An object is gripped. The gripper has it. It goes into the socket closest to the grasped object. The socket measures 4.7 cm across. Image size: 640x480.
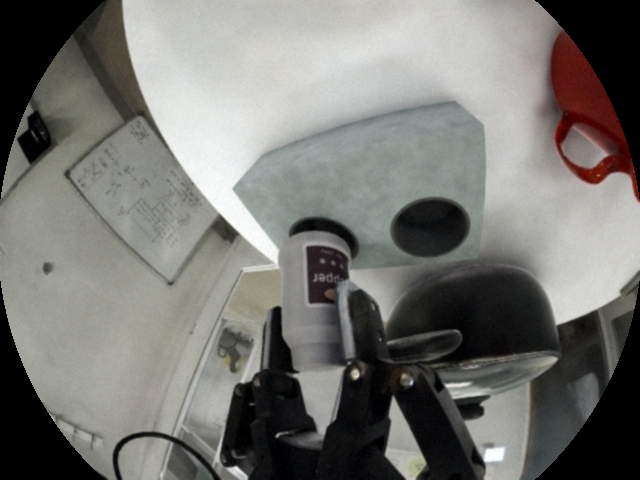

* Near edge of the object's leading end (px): (321, 229)
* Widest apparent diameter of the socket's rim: 66 px
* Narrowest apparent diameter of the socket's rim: 42 px
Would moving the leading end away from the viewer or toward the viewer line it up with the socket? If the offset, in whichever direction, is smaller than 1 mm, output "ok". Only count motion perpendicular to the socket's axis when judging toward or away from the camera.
Away
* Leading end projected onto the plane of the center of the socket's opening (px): (320, 236)
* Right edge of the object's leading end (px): (348, 257)
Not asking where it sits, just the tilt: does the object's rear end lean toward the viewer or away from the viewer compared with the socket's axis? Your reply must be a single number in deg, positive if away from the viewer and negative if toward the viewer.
-3
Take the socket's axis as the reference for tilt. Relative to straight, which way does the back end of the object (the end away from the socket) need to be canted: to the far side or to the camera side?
Far side
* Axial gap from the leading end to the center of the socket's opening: 15.9 mm
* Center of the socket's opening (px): (323, 243)
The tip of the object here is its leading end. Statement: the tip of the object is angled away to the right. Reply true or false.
false
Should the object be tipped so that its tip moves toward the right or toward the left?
Its tip should move toward the right.
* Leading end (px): (314, 254)
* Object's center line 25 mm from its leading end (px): (315, 289)
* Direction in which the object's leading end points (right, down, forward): [-0.04, -0.75, 0.66]
